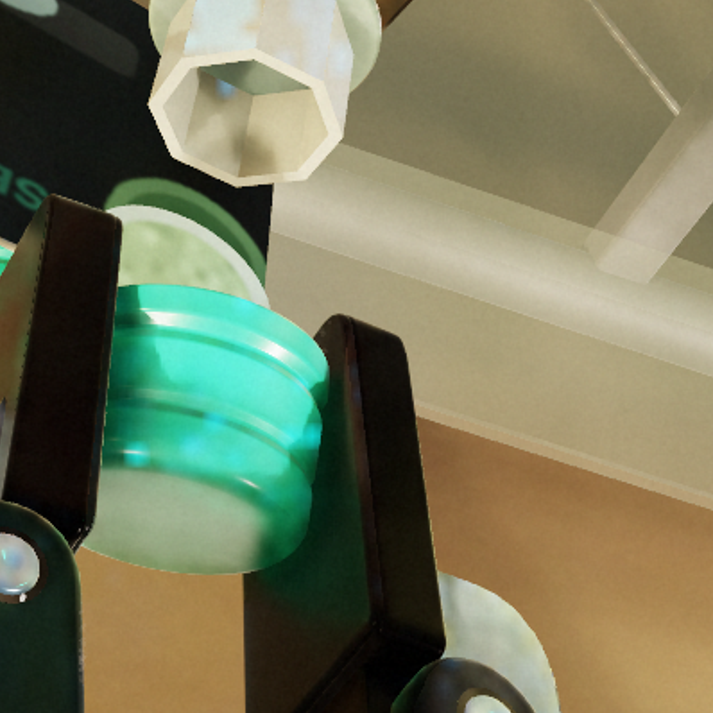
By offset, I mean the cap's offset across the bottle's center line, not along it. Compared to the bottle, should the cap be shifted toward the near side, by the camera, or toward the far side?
Toward the near side, 4 mm.
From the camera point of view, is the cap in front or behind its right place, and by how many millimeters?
Behind, 4 mm
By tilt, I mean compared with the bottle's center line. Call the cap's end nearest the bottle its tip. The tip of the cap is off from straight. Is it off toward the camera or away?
toward
